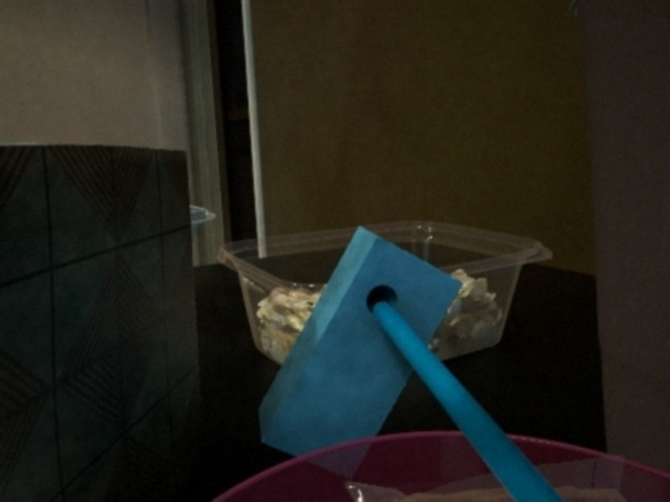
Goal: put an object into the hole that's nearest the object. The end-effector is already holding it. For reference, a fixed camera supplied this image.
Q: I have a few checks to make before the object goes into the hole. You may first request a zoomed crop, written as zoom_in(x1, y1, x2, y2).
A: zoom_in(330, 230, 470, 370)
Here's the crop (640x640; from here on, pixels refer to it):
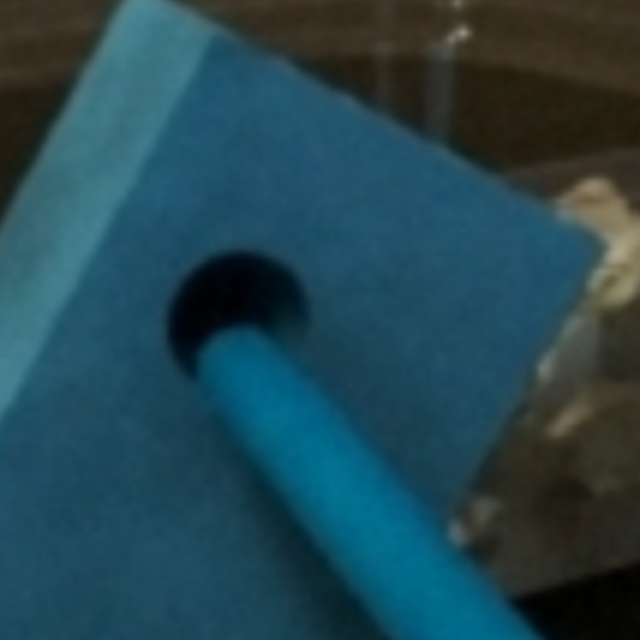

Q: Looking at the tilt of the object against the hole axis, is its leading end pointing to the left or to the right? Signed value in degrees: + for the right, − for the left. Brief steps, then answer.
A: Leading end at (236, 364)
50 mm back along its center line: (447, 620)
If it were straight, that would be at (451, 582)
The difference has a component of 2.2 px to the left
At about 15.25 px/mm, that's 2.2 / 15.25 = 0.1 mm
Its rear end leans asin(0.1 / 50) = 0° that way
Answer: 0

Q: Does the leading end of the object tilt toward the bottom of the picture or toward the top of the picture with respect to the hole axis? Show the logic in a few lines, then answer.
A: Leading end at (236, 364)
50 mm back along its center line: (447, 620)
If it were straight, that would be at (451, 582)
The difference has a component of 39.2 px toward the bottom of the picture
At about 15.21 px/mm, that's 39.2 / 15.21 = 2.6 mm
Its rear end leans asin(2.6 / 50) = 3° that way, so its leading end points toward the top of the picture
Answer: up

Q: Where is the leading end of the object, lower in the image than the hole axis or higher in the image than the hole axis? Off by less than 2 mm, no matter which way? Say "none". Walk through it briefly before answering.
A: Leading end at (236, 364), hole at (238, 323)
Gap along the axis ≈ 1.7 mm
Pushed straight in, it lands at (230, 358)
Its miss has a component of 35.2 px toward the bottom of the picture
Scale that way ≈ 11.71 px/mm
Offset = 35.2 / 11.71 = 3.0 mm
Answer: lower

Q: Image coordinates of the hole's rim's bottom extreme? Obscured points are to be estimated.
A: (237, 394)

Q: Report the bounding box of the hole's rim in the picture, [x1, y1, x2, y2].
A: [167, 251, 309, 393]

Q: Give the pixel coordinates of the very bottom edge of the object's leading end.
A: (235, 405)

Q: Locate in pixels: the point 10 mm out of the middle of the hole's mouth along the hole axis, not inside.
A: (272, 355)

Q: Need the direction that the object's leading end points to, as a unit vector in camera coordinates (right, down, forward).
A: [-0.18, -0.22, 0.96]
